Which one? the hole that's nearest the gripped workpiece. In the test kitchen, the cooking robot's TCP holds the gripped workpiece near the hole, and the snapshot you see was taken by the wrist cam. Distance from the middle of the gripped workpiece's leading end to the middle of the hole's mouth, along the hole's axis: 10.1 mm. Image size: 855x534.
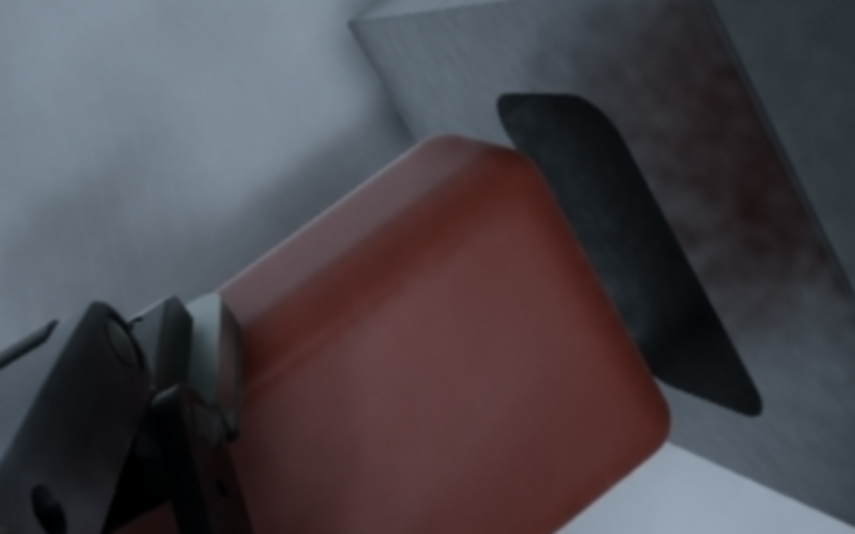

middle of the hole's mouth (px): (625, 254)
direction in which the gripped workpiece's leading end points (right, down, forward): [0.80, -0.59, 0.13]
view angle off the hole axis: 67°
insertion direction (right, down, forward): [0.79, -0.59, 0.18]
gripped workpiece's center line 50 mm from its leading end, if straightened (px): (350, 445)
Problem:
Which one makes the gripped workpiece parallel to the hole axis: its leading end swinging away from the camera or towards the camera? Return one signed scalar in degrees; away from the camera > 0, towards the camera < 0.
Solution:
3
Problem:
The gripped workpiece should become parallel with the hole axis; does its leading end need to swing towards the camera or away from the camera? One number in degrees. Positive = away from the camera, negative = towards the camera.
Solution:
3
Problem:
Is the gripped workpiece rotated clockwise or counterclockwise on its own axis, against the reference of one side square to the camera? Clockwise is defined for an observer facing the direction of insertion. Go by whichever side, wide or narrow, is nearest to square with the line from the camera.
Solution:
clockwise
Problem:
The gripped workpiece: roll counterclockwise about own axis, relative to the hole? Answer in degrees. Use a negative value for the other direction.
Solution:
-3
